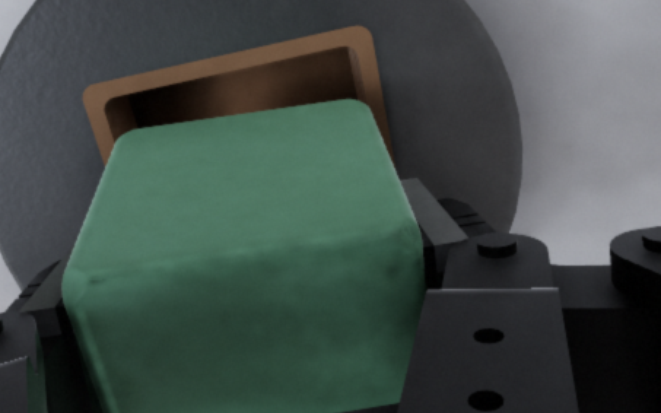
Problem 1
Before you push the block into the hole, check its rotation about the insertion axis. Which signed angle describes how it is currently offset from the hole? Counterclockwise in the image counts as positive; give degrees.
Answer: -4.6°
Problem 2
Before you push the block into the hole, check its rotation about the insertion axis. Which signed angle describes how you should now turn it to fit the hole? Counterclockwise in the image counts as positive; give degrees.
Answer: +4.6°
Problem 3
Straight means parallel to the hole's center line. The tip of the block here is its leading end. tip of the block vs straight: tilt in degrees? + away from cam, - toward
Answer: -6.8°
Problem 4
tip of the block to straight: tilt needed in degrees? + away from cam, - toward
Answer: +6.8°
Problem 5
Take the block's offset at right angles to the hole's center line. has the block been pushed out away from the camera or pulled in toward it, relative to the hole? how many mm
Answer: pushed out away from the camera, 3 mm
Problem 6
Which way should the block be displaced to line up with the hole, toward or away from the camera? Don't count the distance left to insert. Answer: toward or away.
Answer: toward
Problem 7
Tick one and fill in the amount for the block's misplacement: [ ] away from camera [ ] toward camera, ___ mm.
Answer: Away from camera, 3 mm
